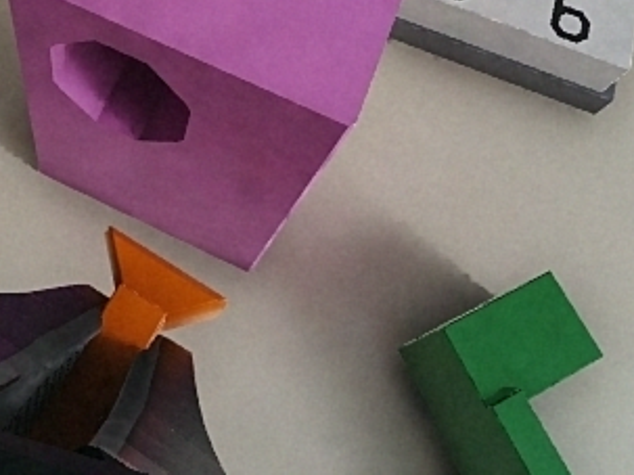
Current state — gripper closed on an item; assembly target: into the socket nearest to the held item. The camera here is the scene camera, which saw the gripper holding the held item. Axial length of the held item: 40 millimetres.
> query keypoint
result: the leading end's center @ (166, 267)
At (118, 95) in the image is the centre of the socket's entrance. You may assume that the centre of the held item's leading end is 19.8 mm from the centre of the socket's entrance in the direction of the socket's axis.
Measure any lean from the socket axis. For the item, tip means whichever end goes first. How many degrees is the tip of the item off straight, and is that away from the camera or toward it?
5°, toward the camera
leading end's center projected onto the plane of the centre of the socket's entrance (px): (221, 144)

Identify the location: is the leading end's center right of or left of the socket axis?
right
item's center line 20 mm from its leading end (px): (88, 402)

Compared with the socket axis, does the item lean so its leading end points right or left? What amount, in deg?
right, 6 deg
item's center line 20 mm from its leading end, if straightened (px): (103, 410)
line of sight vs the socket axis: 70 deg
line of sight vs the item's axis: 82 deg
